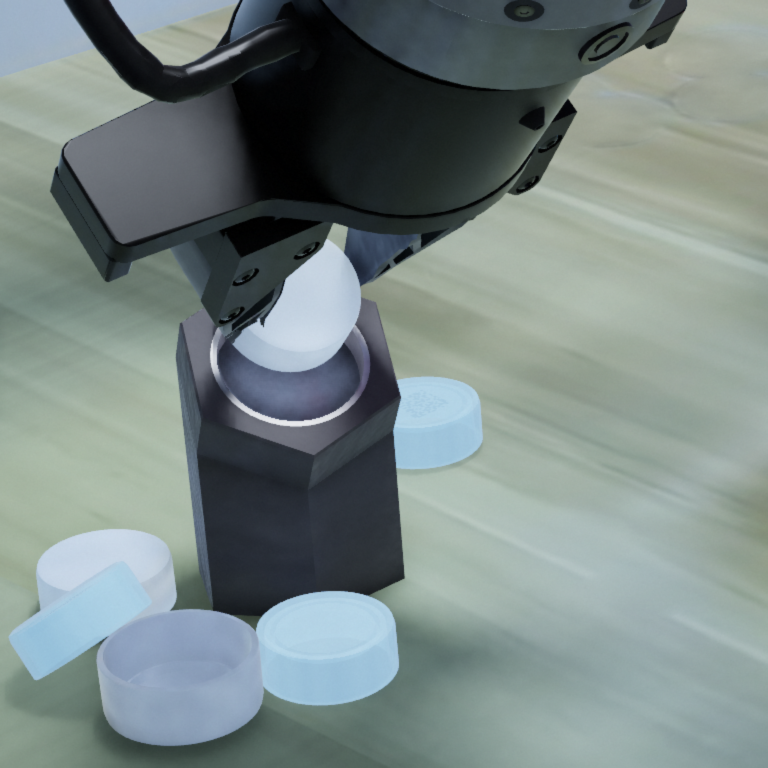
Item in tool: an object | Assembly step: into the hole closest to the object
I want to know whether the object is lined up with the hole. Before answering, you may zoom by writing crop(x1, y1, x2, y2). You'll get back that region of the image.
crop(90, 130, 460, 500)
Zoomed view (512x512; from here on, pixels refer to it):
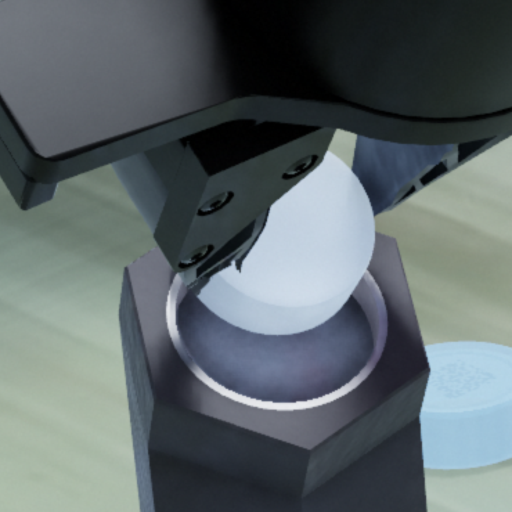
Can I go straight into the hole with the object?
No. Swing the object's tail end 9.4° left and 10.5° to the far side, pivoting on its leading end. Shift the object 0.0037 m right and 0.0102 m to the near side. Then push it straight in.
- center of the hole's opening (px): (277, 316)
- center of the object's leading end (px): (268, 247)
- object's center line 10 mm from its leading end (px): (281, 224)
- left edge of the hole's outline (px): (176, 298)
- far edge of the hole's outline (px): (291, 234)
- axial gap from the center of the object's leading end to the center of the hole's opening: 0.0051 m
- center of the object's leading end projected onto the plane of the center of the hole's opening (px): (265, 264)
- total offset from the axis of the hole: 0.0109 m
